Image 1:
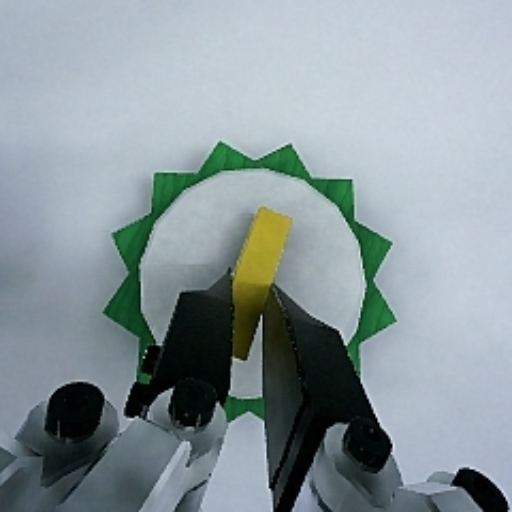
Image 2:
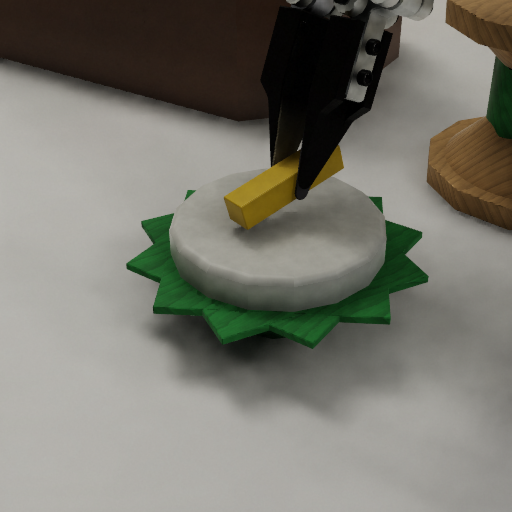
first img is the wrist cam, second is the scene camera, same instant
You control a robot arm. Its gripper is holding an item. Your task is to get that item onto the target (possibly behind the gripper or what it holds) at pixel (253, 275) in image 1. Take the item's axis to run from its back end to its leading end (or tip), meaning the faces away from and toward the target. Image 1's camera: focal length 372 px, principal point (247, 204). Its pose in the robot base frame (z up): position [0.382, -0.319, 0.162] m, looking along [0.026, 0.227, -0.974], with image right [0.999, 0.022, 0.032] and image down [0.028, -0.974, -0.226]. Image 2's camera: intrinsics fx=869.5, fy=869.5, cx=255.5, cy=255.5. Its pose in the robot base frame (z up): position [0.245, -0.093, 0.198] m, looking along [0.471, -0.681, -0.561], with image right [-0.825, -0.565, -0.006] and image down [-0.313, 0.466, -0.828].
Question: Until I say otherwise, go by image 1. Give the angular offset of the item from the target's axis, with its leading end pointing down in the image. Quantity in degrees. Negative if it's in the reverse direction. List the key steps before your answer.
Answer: Leading end at (247, 283)
10 mm back along its center line: (254, 276)
If it were straight, that would be at (249, 283)
The difference has a component of 6.6 px up in the image
At about 3.59 px/mm, that's 6.6 / 3.59 = 1.8 mm
Its back end leans asin(1.8 / 10) = 10° that way, so its leading end points down in the image
Final answer: +10

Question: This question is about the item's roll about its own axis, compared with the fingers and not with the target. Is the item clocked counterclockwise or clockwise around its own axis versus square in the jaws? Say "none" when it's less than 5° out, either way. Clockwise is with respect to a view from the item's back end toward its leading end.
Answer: Clockwise

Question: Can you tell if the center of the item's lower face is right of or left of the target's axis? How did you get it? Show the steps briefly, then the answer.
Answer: Leading end at (247, 283), target at (253, 275)
Gap along the axis ≈ 8.4 mm
Pushed straight on, it lands at (247, 284)
Its miss has a component of 6.6 px left
Scale that way ≈ 3.01 px/mm
Offset = 6.6 / 3.01 = 2.2 mm
Final answer: Left

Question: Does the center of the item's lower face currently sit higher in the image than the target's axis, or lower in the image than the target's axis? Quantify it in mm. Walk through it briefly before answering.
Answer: Leading end at (247, 283), target at (253, 275)
Gap along the axis ≈ 8.4 mm
Pushed straight on, it lands at (247, 284)
Its miss has a component of 9.3 px down in the image
Scale that way ≈ 3.07 px/mm
Offset = 9.3 / 3.07 = 3.0 mm
Final answer: Lower, 3.0 mm

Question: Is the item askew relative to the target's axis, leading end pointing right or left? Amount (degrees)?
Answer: Left, 9°

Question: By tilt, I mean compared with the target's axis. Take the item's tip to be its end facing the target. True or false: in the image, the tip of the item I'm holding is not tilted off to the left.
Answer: False
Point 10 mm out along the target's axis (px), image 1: (255, 273)
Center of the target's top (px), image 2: (278, 216)
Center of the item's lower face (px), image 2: (288, 193)
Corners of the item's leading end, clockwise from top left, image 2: (229, 219), (325, 158), (345, 168), (247, 231)
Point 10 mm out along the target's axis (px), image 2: (278, 191)
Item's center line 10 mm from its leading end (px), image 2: (282, 170)
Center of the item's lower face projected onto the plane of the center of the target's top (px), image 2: (287, 214)

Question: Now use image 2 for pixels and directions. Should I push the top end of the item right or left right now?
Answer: Right

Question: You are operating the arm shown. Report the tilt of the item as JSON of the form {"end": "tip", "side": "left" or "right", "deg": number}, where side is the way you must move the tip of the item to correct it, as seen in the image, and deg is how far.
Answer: {"end": "tip", "side": "left", "deg": 13}
